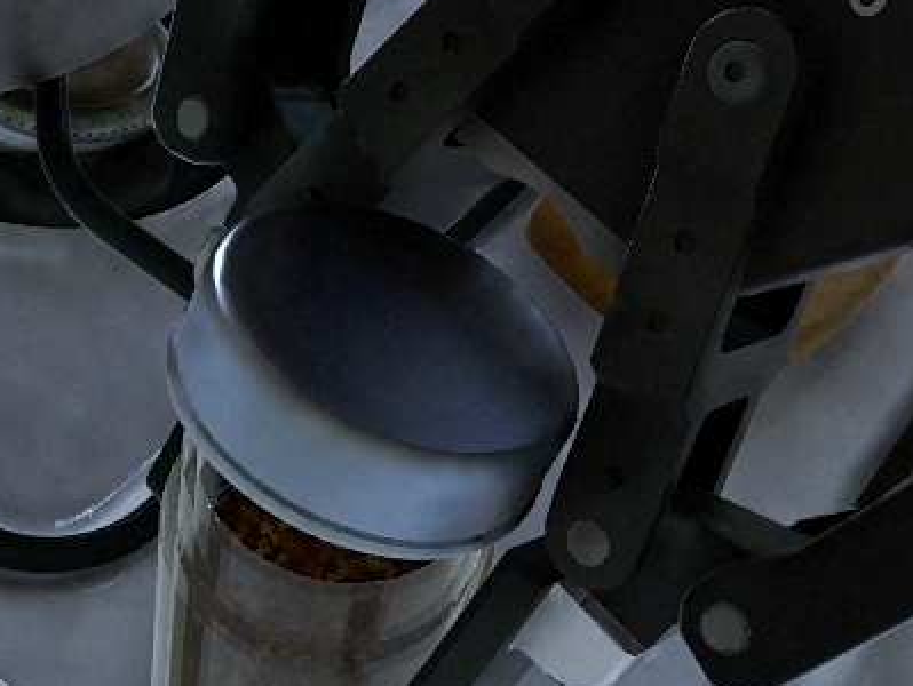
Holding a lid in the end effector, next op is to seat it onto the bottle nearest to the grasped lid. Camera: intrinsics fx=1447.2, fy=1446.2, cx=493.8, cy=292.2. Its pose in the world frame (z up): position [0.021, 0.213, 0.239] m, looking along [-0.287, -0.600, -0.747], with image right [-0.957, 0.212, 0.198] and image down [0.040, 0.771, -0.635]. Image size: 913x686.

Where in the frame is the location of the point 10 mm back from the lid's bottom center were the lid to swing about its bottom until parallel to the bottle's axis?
[370, 356]
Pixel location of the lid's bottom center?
[358, 408]
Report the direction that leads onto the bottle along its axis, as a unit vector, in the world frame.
[0.00, 0.00, -1.00]
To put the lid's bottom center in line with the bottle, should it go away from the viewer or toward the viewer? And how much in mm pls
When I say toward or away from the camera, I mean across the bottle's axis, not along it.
0 mm
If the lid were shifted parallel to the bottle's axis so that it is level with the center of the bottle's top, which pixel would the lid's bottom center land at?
[348, 453]
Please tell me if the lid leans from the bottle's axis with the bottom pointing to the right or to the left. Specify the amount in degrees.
12 deg left
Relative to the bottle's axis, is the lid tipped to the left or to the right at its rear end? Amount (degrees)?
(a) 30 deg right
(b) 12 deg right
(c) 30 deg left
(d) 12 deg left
b
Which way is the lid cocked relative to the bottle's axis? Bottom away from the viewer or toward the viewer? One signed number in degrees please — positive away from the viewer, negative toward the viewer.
-16
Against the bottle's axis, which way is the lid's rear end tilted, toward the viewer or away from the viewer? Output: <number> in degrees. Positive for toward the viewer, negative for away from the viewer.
-16
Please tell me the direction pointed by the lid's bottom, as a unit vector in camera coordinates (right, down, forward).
[-0.41, 0.75, 0.52]
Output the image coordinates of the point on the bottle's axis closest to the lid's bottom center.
[356, 405]
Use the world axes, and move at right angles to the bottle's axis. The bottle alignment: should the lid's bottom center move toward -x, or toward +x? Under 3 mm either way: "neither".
neither
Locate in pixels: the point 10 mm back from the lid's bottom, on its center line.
[391, 345]
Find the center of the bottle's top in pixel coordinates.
[346, 451]
